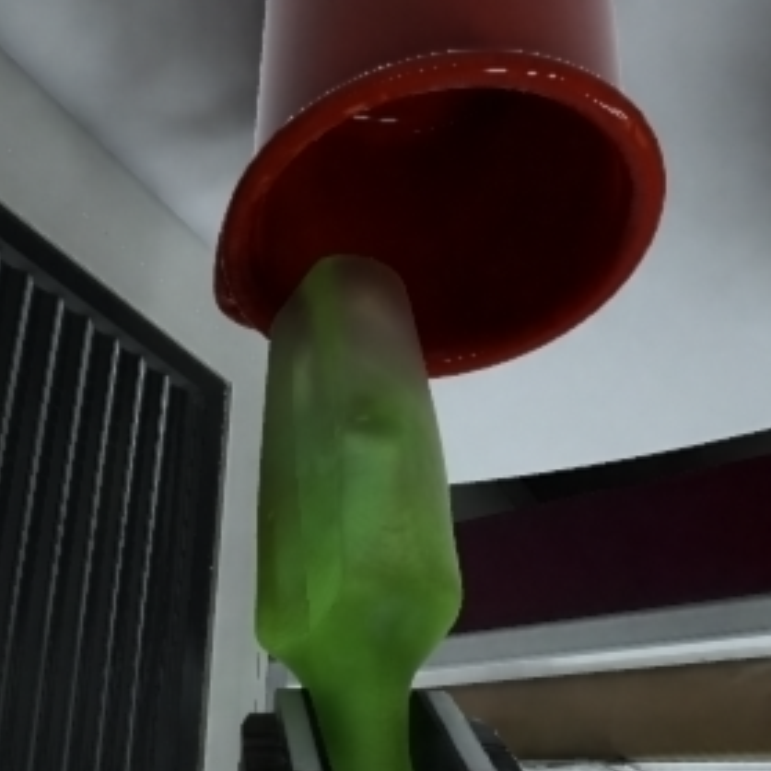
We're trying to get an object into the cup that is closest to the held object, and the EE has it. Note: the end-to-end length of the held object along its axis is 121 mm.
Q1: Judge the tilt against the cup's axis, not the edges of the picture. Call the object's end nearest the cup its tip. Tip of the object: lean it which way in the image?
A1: Right

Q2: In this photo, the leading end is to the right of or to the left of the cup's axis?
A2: left

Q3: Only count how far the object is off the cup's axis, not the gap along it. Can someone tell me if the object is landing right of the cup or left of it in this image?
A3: It's landing left of it.

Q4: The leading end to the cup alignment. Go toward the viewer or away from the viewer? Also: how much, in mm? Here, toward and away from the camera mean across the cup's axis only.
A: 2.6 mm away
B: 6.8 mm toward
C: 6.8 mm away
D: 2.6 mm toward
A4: B

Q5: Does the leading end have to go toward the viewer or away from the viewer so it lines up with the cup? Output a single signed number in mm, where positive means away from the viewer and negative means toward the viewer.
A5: -6.8

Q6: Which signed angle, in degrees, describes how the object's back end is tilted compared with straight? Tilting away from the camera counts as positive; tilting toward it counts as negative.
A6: -3°

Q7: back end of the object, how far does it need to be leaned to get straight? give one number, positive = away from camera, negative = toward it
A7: +3°
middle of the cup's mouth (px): (427, 261)
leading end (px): (335, 305)
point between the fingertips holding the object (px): (350, 739)
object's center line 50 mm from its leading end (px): (346, 493)
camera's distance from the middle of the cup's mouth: 21.0 cm
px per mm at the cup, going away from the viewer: 3.3
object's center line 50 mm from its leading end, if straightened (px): (329, 500)
